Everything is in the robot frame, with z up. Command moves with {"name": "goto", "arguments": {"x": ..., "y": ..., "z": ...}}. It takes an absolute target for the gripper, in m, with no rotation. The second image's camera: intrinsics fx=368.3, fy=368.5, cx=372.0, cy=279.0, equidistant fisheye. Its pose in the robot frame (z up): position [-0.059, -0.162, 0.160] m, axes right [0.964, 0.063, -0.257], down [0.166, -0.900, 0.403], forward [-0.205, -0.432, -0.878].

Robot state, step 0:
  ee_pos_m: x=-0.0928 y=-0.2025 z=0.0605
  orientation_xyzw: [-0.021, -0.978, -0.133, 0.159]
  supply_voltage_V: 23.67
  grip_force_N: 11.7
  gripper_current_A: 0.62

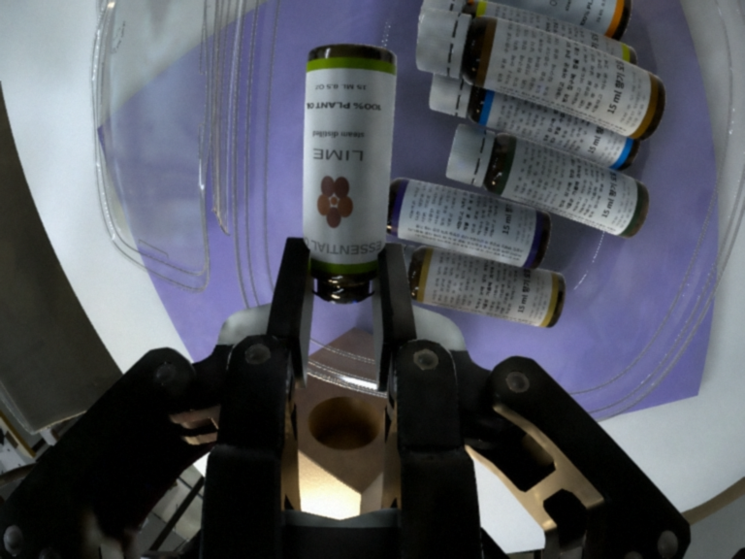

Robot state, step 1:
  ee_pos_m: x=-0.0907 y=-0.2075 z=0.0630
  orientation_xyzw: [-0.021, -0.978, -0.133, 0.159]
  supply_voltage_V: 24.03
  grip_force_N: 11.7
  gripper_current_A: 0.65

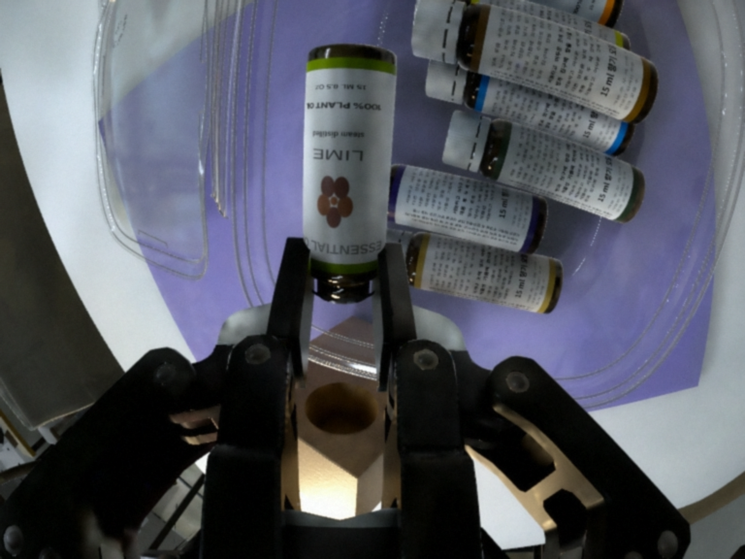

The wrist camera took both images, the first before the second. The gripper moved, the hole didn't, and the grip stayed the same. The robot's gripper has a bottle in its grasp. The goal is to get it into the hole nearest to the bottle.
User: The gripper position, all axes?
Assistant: x=-0.0907 y=-0.2075 z=0.0630
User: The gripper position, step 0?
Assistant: x=-0.0928 y=-0.2025 z=0.0605
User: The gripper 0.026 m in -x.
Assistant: {"name": "goto", "arguments": {"x": -0.1167, "y": -0.2075, "z": 0.0630}}
